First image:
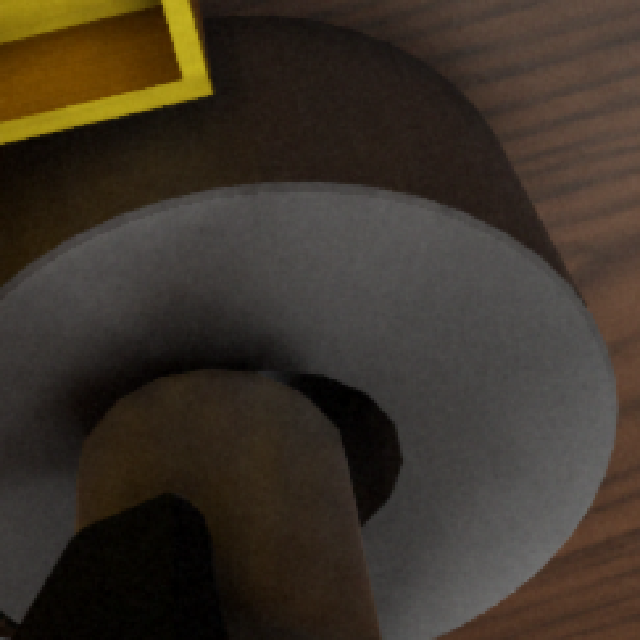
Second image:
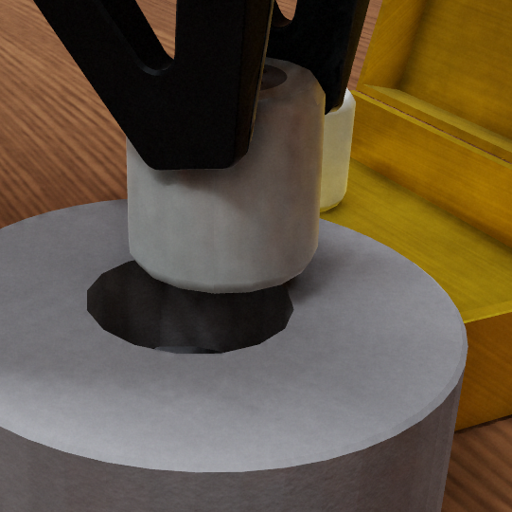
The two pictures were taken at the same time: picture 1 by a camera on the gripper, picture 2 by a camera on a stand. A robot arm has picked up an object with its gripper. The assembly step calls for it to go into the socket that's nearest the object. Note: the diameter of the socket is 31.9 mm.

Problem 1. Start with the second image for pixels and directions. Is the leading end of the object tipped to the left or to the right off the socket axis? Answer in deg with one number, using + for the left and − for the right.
-2
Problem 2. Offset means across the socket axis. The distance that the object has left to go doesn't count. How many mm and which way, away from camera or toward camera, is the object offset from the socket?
9.1 mm away from the camera.
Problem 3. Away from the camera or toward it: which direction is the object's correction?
Toward the camera.
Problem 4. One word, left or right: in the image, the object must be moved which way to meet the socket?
left
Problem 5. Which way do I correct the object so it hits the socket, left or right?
left
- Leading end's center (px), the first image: (210, 453)
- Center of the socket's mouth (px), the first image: (268, 470)
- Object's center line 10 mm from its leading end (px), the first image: (216, 528)
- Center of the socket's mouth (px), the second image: (189, 299)
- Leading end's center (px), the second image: (221, 255)
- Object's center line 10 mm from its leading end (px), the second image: (222, 198)
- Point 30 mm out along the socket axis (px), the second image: (197, 116)
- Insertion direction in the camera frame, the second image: [-0.02, 0.92, 0.40]
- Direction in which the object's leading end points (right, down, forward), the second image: [0.02, 0.92, 0.38]
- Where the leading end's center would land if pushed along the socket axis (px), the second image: (220, 275)
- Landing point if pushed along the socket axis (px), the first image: (207, 430)
